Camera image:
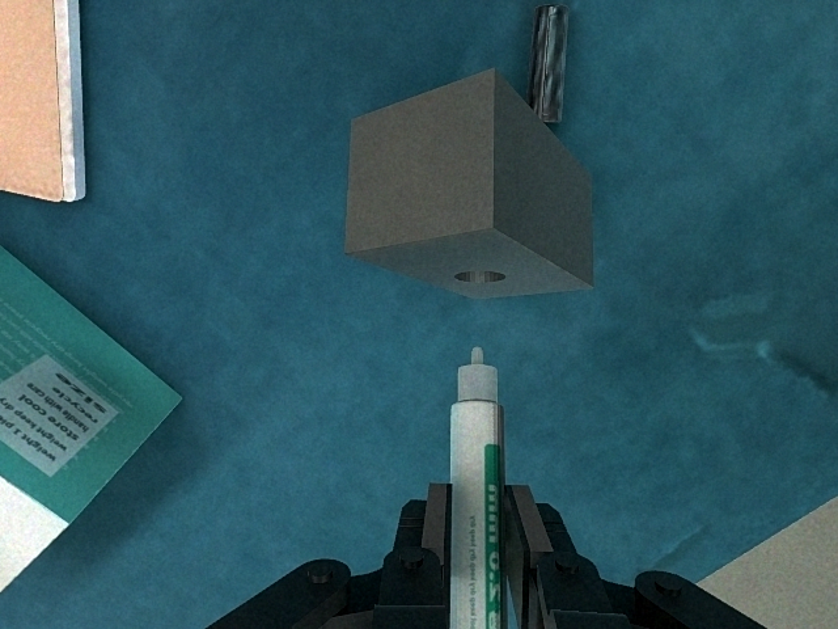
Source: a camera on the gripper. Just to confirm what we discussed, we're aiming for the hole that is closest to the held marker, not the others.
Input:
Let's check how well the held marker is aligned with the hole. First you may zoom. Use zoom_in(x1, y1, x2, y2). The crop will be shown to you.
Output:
zoom_in(310, 200, 650, 540)
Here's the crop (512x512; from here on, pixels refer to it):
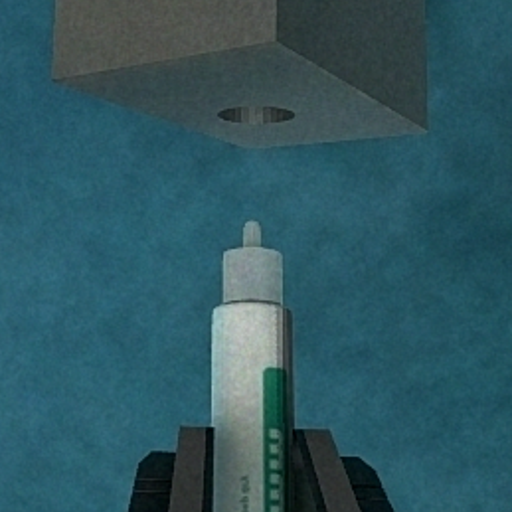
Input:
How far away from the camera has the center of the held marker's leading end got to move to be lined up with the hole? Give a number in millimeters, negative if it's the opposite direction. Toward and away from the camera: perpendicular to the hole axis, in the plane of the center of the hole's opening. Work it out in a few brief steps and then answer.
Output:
Leading end at (252, 220), hole at (256, 115)
Gap along the axis ≈ 24.1 mm
Pushed straight in, it lands at (253, 110)
Its miss has a component of 4.8 px toward the camera
Scale that way ≈ 1.03 px/mm
Offset = 4.8 / 1.03 = 4.7 mm
Answer: 4.7
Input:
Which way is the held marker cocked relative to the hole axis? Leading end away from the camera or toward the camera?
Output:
Away
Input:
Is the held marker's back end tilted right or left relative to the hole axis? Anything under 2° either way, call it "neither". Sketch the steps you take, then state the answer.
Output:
Leading end at (252, 220)
50 mm back along its center line: (253, 470)
If it were straight, that would be at (248, 465)
The difference has a component of 4.2 px right
At about 5.09 px/mm, that's 4.2 / 5.09 = 0.8 mm
Its back end leans asin(0.8 / 50) = 1° that way, so its leading end points left
Answer: neither
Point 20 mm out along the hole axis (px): (255, 204)
